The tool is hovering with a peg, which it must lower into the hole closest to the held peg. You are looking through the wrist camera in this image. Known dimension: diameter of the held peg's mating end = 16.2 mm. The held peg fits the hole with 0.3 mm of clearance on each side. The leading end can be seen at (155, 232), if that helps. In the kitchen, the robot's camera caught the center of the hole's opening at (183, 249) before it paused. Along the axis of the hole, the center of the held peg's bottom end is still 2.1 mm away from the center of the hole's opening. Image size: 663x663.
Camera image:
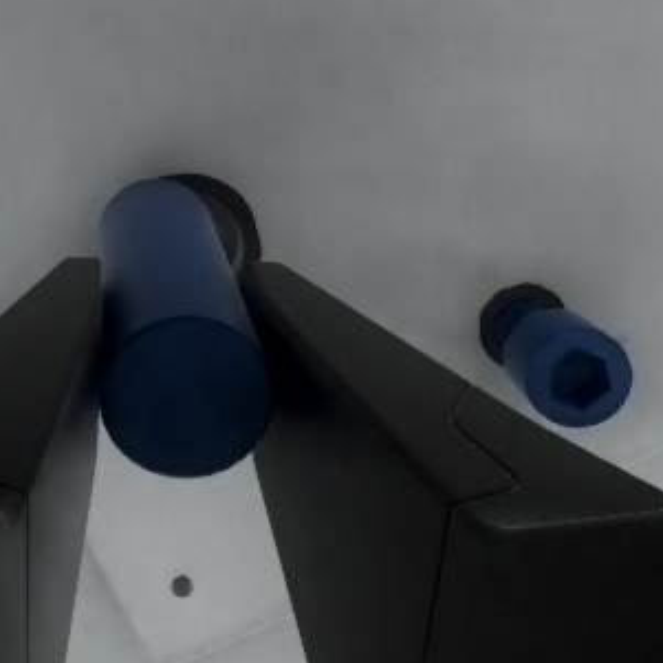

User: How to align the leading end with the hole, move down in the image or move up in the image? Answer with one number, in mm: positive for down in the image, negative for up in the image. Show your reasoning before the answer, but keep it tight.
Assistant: Leading end at (155, 232), hole at (183, 249)
Gap along the axis ≈ 2.1 mm
Pushed straight in, it lands at (155, 229)
Its miss has a component of 19.5 px up in the image
Scale that way ≈ 6.83 px/mm
Offset = 19.5 / 6.83 = 2.9 mm
Final answer: 2.9
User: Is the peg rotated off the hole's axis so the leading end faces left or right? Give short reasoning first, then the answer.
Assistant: Leading end at (155, 232)
30 mm back along its center line: (171, 314)
If it were straight, that would be at (155, 293)
The difference has a component of 15.4 px right
At about 9.01 px/mm, that's 15.4 / 9.01 = 1.7 mm
Its rear end leans asin(1.7 / 30) = 3° that way, so its leading end points left
Final answer: left
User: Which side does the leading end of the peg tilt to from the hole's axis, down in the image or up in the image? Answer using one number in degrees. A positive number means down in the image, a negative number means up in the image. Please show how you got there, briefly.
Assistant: Leading end at (155, 232)
30 mm back along its center line: (171, 314)
If it were straight, that would be at (155, 293)
The difference has a component of 20.7 px down in the image
At about 8.77 px/mm, that's 20.7 / 8.77 = 2.4 mm
Its rear end leans asin(2.4 / 30) = 5° that way, so its leading end points up in the image
Final answer: -5
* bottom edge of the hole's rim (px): (183, 307)
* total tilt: 6°
